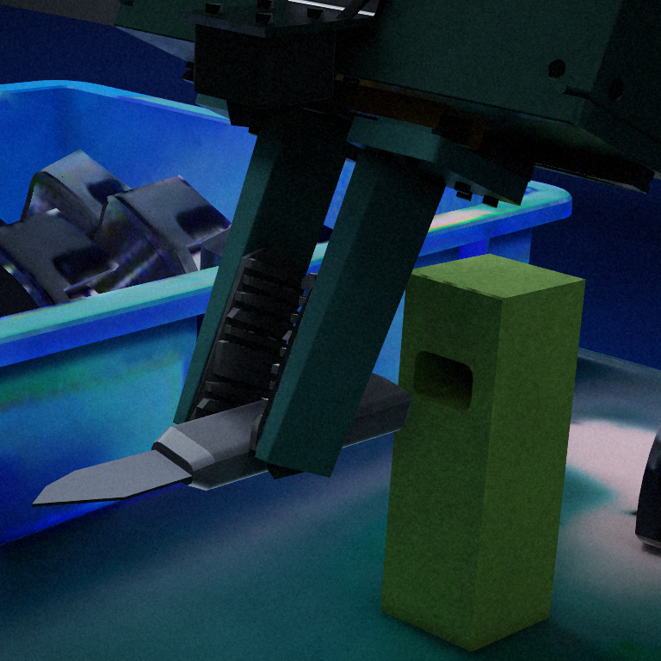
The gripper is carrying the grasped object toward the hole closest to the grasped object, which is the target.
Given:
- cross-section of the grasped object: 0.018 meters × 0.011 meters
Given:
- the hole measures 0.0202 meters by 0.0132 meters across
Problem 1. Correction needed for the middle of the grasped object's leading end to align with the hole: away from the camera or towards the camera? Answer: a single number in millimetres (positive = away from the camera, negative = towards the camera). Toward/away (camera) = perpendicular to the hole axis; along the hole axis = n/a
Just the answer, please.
-3.9

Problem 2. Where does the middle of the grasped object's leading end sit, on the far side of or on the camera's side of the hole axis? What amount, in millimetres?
Far side, 3.9 mm

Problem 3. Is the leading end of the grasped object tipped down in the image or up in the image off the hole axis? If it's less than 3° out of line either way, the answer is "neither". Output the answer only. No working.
neither

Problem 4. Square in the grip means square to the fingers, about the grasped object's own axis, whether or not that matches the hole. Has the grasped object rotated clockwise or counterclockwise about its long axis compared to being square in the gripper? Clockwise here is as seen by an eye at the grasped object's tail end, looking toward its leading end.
Clockwise

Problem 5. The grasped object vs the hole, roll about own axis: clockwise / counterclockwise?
Clockwise
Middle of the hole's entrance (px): (442,381)
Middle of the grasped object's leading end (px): (391,397)
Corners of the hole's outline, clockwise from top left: (416,348), (474,366), (470,414), (412,394)
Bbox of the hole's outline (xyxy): [412, 348, 474, 414]
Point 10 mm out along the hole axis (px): (418,387)
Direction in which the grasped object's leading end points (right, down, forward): [0.69, -0.17, 0.70]
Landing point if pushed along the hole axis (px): (432,385)
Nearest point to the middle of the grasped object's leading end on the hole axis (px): (401,392)
